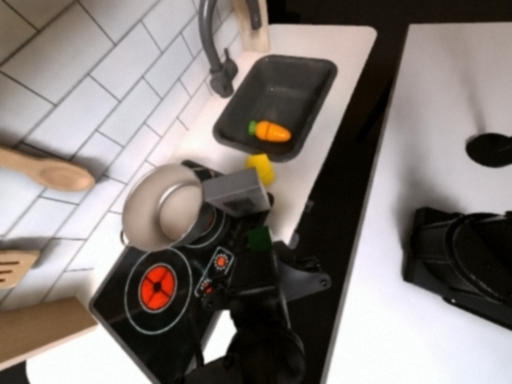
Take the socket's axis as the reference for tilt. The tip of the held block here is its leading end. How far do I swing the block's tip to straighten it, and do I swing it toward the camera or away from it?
5°, toward the camera
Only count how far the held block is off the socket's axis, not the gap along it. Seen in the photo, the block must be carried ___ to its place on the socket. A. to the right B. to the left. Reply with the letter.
B
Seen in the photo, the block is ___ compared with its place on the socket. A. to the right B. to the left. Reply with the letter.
A
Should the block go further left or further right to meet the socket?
left
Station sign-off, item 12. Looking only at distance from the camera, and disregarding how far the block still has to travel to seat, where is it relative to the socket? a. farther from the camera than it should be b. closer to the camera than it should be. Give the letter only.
a
